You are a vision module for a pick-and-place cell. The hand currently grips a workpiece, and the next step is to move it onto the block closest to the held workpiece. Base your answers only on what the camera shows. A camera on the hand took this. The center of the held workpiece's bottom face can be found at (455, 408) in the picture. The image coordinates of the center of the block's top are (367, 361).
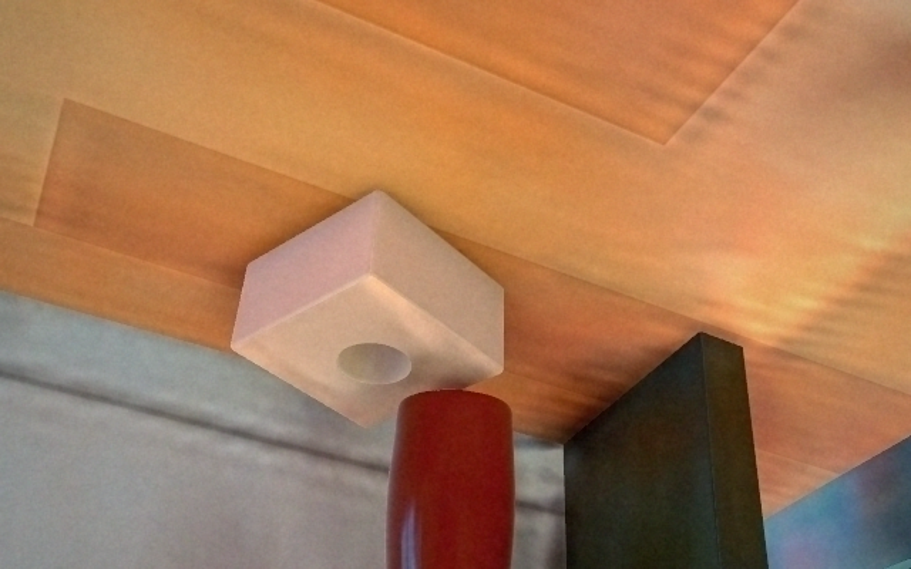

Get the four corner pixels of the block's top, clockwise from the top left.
(226, 349), (370, 275), (506, 374), (365, 431)
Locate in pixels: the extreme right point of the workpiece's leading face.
(512, 412)
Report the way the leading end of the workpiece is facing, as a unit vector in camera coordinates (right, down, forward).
[0.04, -0.89, 0.46]
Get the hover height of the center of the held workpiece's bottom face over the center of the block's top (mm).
5.1 mm
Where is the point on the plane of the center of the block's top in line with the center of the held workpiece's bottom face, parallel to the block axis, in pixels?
(456, 379)
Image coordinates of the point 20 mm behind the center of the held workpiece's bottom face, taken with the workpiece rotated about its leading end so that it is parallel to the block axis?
(449, 534)
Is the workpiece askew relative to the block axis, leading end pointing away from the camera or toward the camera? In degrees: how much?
Toward, 11°
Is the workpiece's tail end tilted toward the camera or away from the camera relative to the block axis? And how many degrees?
Away, 11°
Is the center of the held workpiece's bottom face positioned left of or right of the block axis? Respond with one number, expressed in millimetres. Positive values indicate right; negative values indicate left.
13.6
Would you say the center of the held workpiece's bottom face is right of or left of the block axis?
Right
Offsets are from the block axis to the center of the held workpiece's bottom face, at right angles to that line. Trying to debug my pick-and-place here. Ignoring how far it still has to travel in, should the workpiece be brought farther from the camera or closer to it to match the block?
Closer
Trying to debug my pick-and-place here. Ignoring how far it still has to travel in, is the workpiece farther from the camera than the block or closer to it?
Farther
